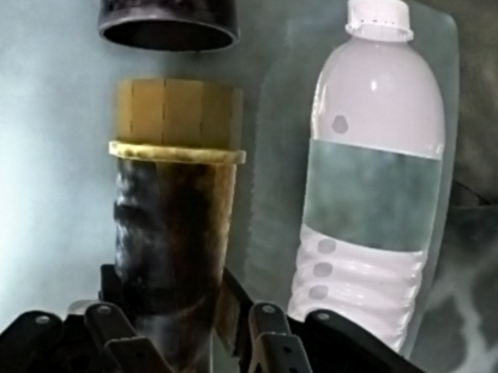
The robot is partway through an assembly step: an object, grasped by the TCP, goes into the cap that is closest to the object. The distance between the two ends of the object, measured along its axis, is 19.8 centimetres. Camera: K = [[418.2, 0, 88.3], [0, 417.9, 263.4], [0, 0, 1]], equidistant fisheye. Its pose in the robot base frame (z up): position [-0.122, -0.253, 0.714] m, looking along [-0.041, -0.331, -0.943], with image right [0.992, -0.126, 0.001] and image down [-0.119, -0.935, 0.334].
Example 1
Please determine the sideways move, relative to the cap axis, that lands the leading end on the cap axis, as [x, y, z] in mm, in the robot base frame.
[-4.7, 0.7, -0.8]
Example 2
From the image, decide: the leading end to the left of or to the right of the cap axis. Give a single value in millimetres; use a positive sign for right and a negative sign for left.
4.8
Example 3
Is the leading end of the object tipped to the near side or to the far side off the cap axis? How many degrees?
Near side, 2°
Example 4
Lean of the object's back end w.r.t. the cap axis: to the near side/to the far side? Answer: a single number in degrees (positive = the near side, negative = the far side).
-2
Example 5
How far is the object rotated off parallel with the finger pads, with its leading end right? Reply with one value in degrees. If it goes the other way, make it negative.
1
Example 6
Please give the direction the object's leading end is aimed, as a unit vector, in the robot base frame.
[0.15, 0.99, -0.01]
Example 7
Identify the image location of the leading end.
(180, 86)
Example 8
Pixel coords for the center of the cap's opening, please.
(168, 37)
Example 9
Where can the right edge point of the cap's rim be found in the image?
(233, 42)
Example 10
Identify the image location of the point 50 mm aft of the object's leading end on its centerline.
(173, 219)
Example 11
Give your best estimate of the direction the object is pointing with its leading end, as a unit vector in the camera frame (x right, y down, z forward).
[0.02, -0.95, -0.33]
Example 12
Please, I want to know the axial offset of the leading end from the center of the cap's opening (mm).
18.5 mm
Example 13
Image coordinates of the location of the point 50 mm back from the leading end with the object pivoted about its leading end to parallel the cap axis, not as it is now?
(172, 220)
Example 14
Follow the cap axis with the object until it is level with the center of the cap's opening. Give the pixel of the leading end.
(181, 38)
